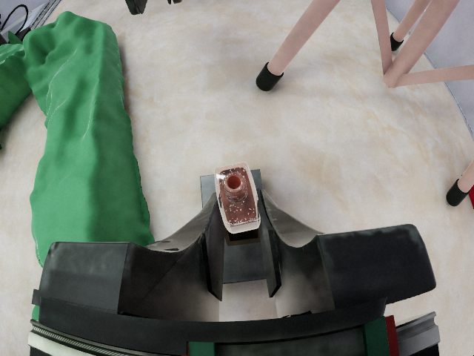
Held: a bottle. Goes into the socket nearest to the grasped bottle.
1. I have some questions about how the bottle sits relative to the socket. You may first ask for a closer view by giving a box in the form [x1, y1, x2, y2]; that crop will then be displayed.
[180, 140, 290, 250]
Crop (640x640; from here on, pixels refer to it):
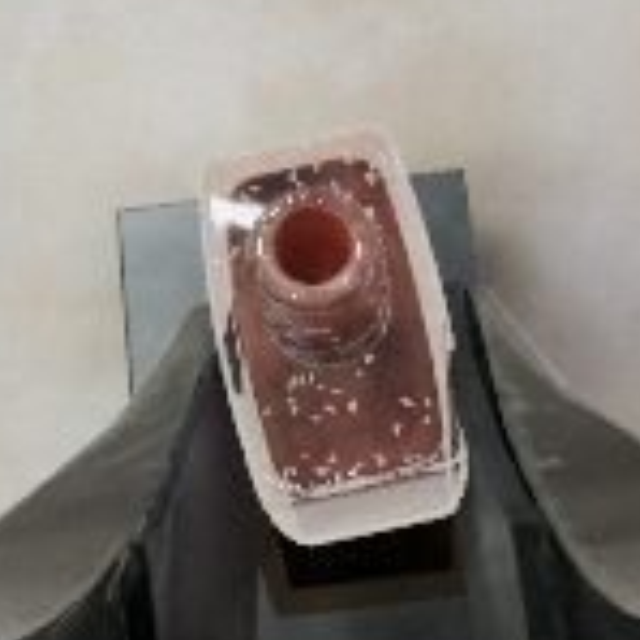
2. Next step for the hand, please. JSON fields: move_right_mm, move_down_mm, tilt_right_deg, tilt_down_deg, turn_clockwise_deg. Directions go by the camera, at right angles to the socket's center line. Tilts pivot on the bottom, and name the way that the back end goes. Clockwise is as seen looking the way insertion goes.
{"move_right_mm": 0.6, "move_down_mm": 1.9, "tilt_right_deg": 3, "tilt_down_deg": 3, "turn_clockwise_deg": 5}
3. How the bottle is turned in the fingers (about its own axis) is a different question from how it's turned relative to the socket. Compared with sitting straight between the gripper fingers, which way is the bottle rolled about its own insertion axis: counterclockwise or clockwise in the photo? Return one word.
counterclockwise
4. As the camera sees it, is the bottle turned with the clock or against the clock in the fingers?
against
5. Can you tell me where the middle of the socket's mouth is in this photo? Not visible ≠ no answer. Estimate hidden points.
x=354, y=424
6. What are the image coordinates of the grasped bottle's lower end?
x=348, y=393
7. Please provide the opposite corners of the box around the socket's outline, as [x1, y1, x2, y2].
[240, 265, 474, 591]
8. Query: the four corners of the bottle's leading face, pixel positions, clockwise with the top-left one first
x=236, y=280, x=404, y=243, x=468, y=512, x=289, y=551
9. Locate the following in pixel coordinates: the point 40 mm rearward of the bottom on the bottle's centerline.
x=316, y=265
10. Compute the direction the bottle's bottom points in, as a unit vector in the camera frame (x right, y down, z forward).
[0.08, 0.39, 0.92]
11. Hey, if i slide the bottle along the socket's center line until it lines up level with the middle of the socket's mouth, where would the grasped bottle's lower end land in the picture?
x=349, y=409
